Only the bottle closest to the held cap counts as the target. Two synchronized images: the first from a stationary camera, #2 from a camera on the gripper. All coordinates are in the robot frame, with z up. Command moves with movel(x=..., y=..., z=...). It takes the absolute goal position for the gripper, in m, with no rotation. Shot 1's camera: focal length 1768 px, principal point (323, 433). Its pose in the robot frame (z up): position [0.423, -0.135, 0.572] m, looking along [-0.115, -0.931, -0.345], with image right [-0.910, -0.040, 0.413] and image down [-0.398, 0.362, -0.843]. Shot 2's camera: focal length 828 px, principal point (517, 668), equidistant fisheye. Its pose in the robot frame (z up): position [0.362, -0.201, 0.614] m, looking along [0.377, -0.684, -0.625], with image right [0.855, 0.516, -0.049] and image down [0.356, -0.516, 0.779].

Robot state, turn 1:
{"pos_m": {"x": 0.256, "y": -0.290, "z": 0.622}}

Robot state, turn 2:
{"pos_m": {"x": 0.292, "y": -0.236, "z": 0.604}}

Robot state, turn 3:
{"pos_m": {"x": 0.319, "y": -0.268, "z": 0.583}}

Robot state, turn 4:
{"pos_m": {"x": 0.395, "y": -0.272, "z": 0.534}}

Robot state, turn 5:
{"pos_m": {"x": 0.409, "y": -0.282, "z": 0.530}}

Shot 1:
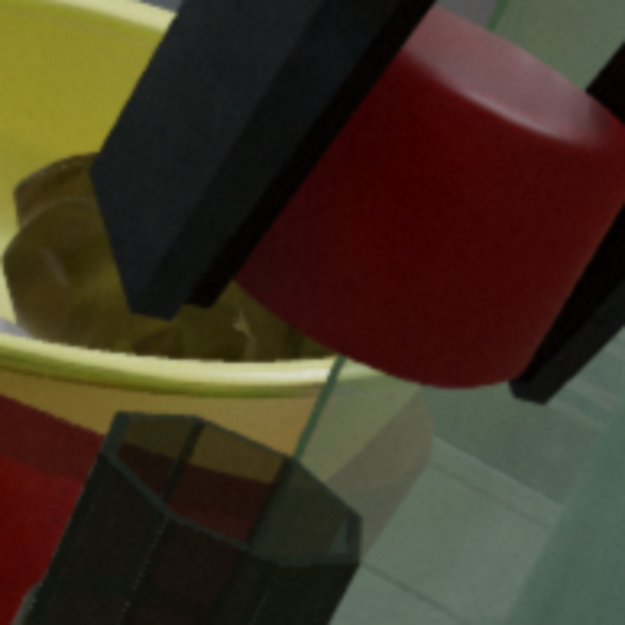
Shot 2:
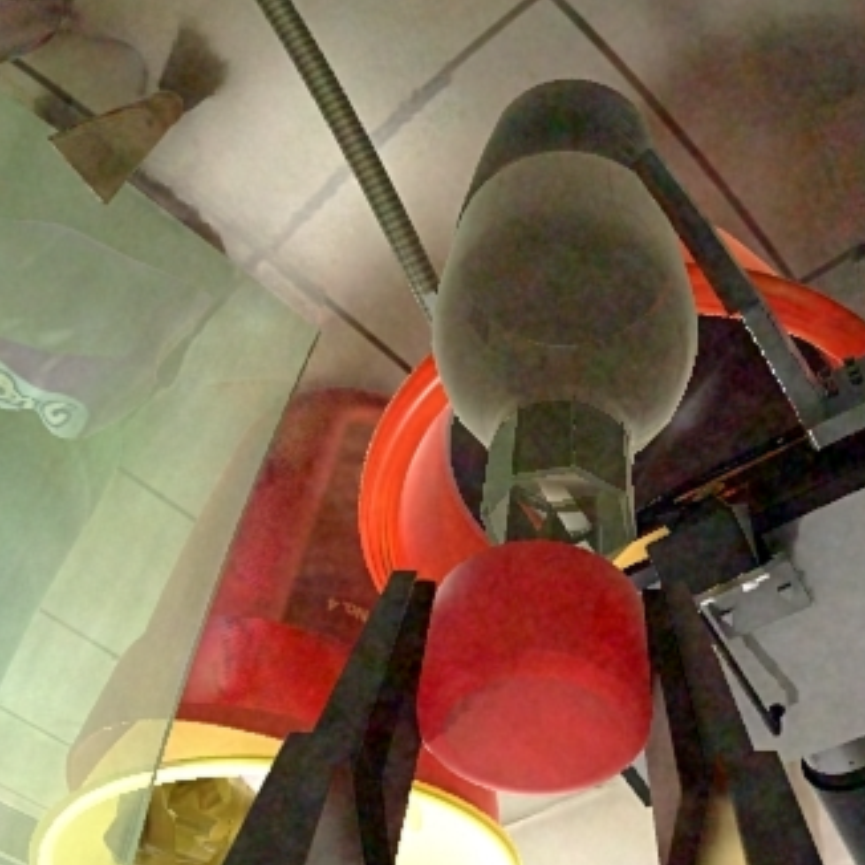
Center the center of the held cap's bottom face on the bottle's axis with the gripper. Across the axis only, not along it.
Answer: movel(x=0.411, y=-0.280, z=0.530)
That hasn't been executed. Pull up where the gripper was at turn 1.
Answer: {"x": 0.256, "y": -0.290, "z": 0.622}
